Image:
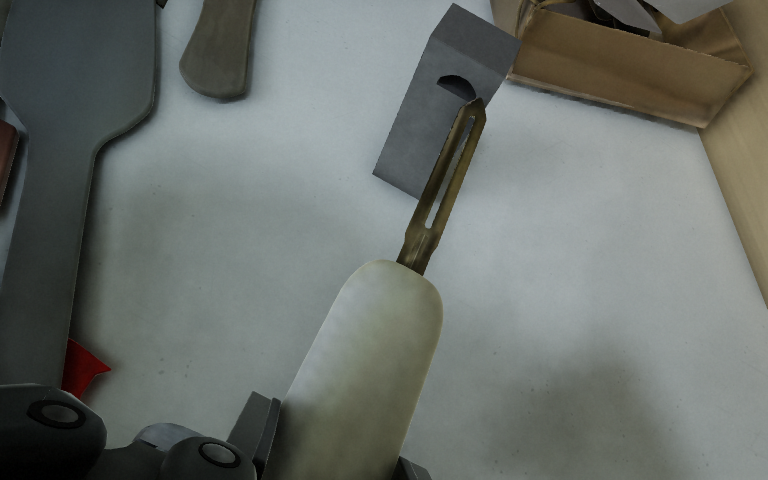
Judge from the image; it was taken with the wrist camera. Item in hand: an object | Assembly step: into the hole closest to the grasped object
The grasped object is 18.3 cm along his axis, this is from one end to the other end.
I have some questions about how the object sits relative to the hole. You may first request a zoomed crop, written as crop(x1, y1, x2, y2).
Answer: crop(410, 30, 570, 190)
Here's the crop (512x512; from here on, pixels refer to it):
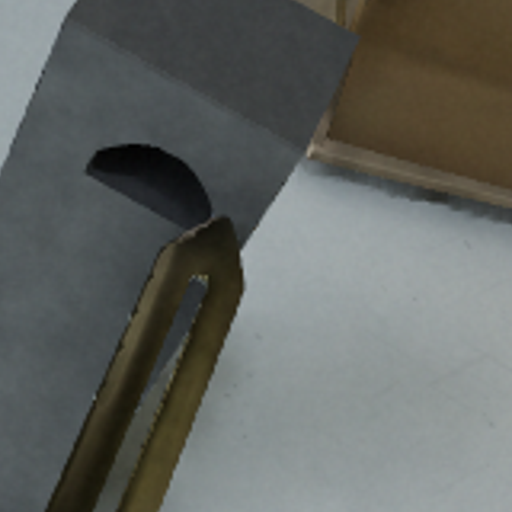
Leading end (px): (225, 218)
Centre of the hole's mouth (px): (156, 180)
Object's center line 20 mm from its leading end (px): (165, 357)
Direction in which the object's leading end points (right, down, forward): [0.39, -0.82, 0.43]
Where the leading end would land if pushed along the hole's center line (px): (228, 212)

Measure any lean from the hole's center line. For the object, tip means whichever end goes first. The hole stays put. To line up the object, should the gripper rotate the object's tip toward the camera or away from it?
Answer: Rotate the tip 7° away from the camera.

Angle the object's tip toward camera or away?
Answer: away
